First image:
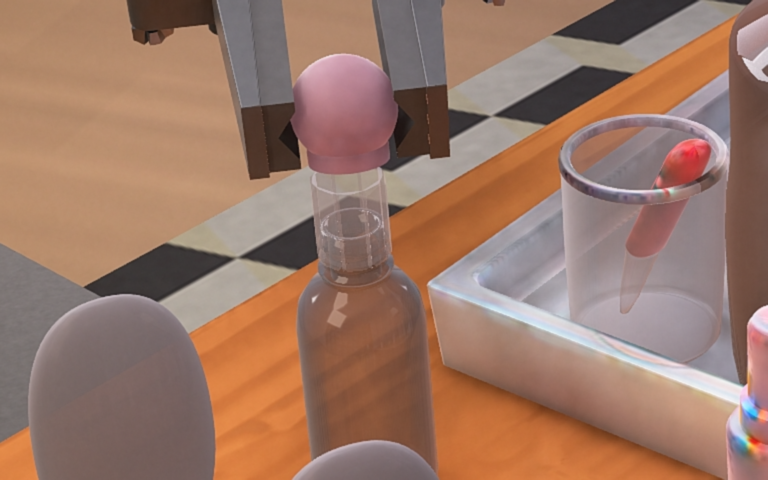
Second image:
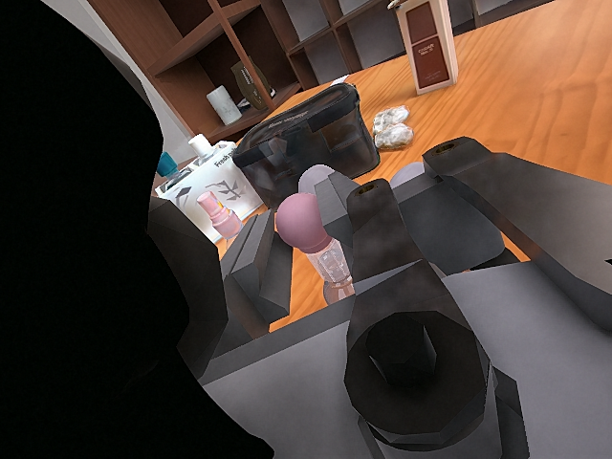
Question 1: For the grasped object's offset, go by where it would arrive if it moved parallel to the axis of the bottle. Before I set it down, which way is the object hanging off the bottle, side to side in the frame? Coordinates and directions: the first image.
Right

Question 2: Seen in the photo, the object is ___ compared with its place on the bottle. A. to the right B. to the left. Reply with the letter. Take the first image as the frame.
A

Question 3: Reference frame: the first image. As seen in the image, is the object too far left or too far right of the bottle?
Too far right

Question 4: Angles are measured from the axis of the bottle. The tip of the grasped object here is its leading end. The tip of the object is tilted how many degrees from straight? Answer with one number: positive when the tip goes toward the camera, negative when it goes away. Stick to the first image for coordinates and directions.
+10.0°

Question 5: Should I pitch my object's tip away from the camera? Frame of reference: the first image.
Yes.
